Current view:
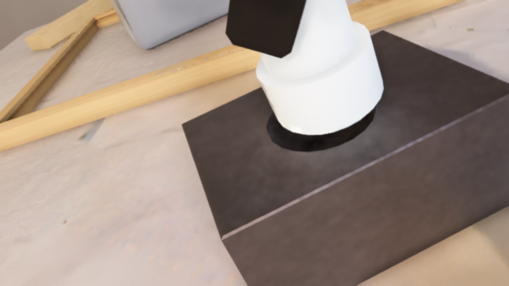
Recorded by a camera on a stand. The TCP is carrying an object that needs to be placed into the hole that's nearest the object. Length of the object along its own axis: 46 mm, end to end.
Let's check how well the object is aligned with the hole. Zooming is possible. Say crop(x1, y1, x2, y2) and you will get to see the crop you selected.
crop(240, 0, 480, 240)
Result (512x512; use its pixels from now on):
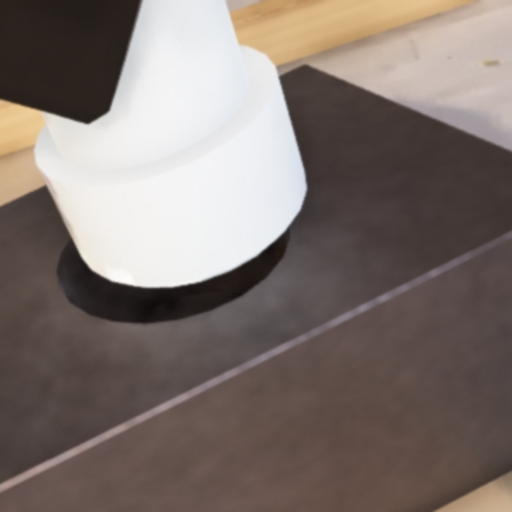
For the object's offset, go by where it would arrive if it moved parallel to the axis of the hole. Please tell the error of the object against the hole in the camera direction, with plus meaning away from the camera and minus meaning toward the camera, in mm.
-0.9 mm
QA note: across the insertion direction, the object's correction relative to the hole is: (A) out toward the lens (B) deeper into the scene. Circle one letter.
B
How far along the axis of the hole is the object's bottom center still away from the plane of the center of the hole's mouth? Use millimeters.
4.8 mm
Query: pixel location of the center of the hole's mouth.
(168, 246)
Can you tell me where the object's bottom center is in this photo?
(190, 217)
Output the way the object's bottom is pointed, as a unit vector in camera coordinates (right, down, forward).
[0.40, 0.72, 0.57]
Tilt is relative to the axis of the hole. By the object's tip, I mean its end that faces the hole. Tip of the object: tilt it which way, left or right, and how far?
5° to the left
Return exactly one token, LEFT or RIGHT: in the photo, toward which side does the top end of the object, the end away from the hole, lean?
LEFT
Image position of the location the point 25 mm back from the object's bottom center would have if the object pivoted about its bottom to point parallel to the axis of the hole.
(153, 75)
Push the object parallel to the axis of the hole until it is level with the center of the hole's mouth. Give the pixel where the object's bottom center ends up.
(196, 241)
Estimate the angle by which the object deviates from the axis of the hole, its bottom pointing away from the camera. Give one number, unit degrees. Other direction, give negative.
2
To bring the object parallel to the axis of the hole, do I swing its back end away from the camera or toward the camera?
away
